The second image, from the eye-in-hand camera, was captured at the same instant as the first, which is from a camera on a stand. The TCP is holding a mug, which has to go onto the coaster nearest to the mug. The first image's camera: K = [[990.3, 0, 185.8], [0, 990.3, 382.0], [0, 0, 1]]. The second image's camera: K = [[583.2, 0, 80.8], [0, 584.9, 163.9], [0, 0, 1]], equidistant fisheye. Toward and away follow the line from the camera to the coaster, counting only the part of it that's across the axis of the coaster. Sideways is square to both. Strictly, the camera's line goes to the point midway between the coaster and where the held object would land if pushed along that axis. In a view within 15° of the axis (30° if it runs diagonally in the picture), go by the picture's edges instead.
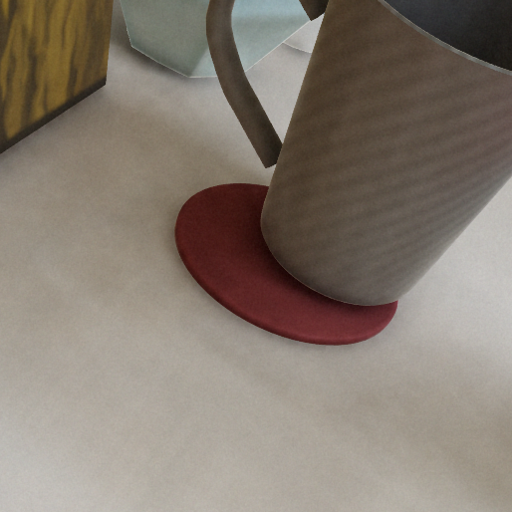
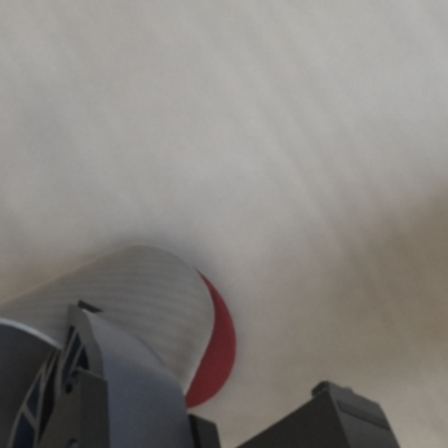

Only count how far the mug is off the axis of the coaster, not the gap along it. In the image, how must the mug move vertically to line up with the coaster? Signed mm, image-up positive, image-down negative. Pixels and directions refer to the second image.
-10.2 mm

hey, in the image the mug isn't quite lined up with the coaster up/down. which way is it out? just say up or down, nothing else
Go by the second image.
up

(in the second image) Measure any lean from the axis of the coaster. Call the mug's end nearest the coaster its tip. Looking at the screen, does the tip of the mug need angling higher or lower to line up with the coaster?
Lower

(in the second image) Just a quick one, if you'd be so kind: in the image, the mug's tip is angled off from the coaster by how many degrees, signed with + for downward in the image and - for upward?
-3°

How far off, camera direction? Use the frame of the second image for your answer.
16.4 mm too close to the camera.

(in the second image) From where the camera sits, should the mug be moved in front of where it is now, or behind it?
behind
